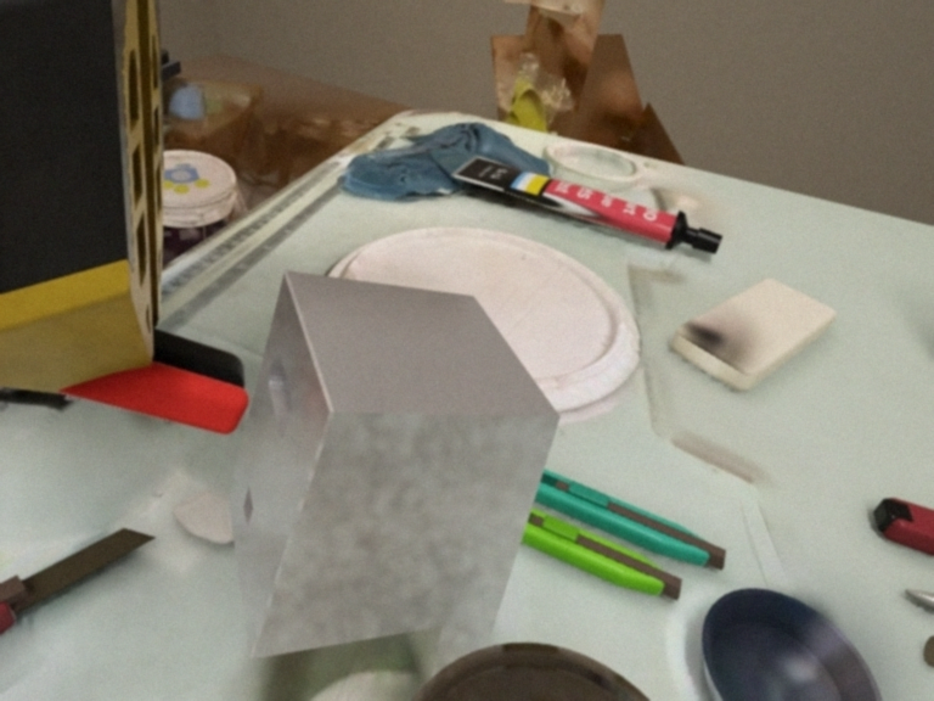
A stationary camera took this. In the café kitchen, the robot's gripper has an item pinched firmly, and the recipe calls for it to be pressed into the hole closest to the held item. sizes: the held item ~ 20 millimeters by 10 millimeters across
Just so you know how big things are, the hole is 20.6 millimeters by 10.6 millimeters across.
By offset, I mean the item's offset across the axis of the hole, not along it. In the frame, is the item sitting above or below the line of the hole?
Below

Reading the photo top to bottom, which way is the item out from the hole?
Toward the bottom

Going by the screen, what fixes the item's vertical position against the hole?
Bring it higher

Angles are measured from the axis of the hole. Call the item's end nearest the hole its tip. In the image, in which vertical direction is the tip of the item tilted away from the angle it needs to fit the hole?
Down

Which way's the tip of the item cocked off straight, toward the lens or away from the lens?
Away

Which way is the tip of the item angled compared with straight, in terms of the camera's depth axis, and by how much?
Away from the camera, 2°

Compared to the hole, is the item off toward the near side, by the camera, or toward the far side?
Toward the near side, 2.6 mm.

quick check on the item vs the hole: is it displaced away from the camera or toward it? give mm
toward the camera, 2.6 mm
